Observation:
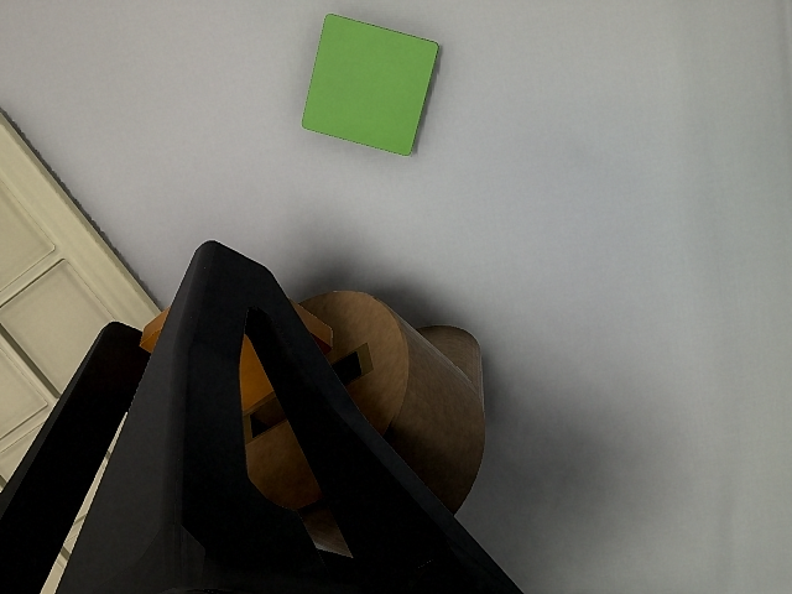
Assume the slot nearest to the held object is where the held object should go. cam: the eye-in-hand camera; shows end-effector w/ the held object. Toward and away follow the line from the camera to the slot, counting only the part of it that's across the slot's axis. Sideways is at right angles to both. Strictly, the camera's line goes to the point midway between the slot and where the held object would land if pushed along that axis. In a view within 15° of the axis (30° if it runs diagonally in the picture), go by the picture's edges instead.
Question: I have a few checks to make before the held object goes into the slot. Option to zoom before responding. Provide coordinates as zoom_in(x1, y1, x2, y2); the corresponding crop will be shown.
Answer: zoom_in(160, 240, 400, 480)
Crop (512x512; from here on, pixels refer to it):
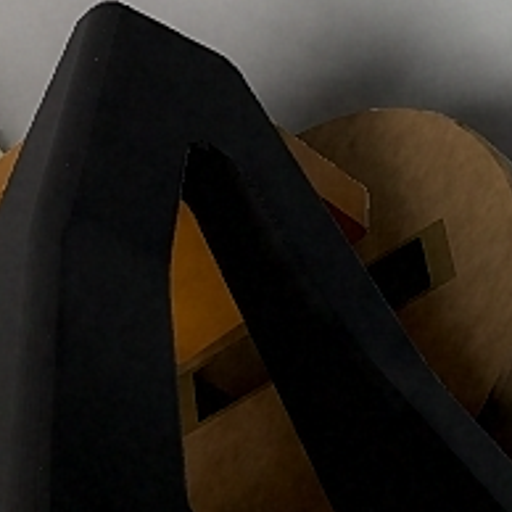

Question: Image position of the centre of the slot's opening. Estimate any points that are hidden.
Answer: [307, 330]

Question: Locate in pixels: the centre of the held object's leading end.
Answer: [273, 282]

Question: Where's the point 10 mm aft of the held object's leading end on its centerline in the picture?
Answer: [190, 227]

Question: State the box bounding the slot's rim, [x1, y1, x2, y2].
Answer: [192, 235, 431, 423]

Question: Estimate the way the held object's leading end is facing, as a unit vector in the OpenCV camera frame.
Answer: [0.67, 0.53, 0.51]

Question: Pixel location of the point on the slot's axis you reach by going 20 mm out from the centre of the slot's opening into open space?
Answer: [159, 230]

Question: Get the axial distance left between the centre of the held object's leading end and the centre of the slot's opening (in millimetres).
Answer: 2.9 mm

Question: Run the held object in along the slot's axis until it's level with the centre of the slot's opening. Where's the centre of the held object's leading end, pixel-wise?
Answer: [293, 296]

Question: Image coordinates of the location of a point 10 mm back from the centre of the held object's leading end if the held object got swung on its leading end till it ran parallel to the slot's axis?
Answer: [201, 233]

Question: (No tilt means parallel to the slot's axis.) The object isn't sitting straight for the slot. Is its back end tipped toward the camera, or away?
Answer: Away

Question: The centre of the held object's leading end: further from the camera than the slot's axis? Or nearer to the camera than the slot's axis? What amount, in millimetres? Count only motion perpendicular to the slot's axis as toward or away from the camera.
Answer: further, 4.3 mm

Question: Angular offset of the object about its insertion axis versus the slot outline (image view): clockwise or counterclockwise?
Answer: clockwise

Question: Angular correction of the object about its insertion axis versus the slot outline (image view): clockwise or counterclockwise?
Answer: counterclockwise
